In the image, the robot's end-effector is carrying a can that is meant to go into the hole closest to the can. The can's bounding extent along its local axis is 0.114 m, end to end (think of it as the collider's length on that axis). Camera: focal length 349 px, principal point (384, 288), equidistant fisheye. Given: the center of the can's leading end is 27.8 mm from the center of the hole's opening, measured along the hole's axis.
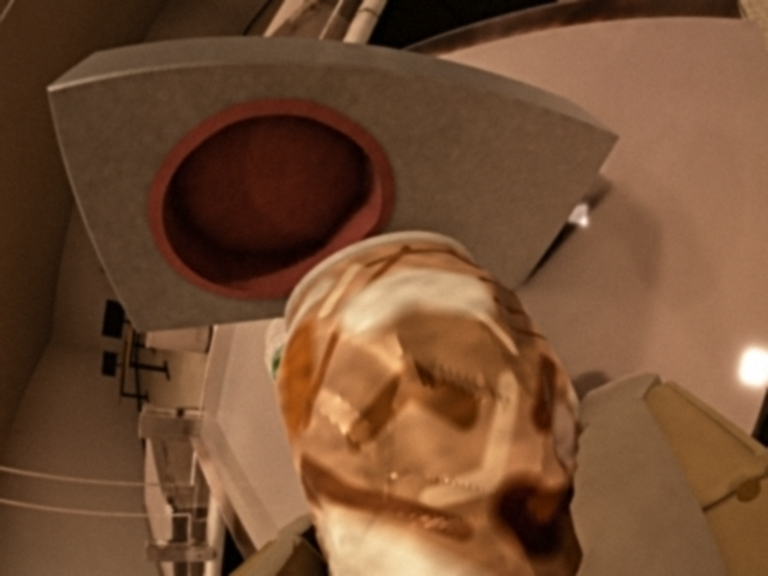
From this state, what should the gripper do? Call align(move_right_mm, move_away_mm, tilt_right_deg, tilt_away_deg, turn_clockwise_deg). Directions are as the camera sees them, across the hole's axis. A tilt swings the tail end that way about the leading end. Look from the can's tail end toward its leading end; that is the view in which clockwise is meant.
align(-23.1, -16.7, 1, 1, 0)
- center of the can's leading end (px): (383, 305)
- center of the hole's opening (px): (273, 219)
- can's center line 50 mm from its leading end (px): (451, 483)
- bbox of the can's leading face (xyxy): [284, 229, 474, 357]
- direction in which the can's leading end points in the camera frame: [-0.29, -0.75, 0.59]
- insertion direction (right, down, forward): [-0.31, -0.76, 0.57]
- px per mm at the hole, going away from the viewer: 2.7
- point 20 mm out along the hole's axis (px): (281, 270)
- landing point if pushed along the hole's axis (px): (357, 237)
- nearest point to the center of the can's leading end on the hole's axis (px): (286, 295)
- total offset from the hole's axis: 28.5 mm
